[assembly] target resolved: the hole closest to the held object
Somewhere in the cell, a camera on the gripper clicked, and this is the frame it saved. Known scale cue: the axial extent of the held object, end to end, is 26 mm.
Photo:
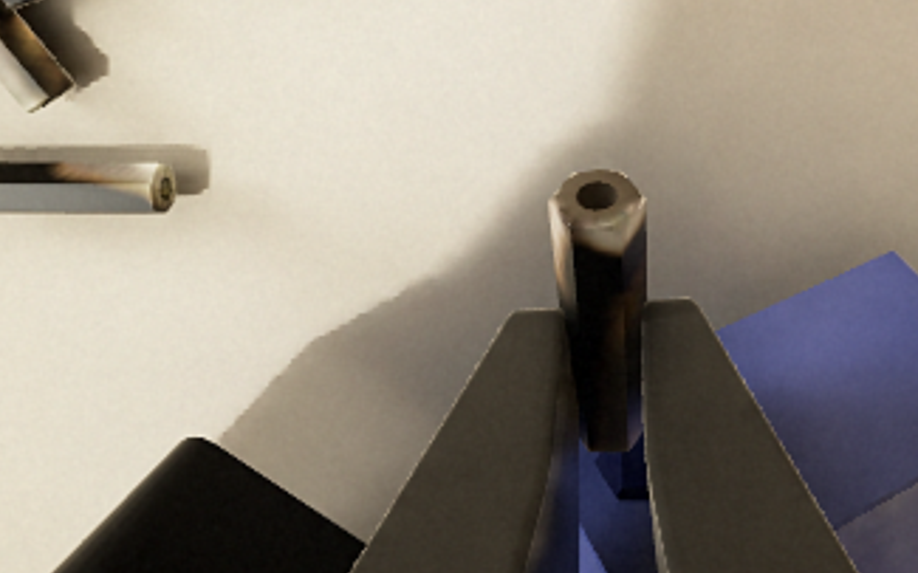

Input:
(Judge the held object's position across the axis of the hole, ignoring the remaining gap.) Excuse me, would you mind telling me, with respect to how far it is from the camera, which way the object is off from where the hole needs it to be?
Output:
Too far from the camera
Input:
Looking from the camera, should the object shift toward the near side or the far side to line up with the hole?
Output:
Near side
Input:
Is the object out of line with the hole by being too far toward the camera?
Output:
No
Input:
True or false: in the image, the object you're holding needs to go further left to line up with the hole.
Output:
False
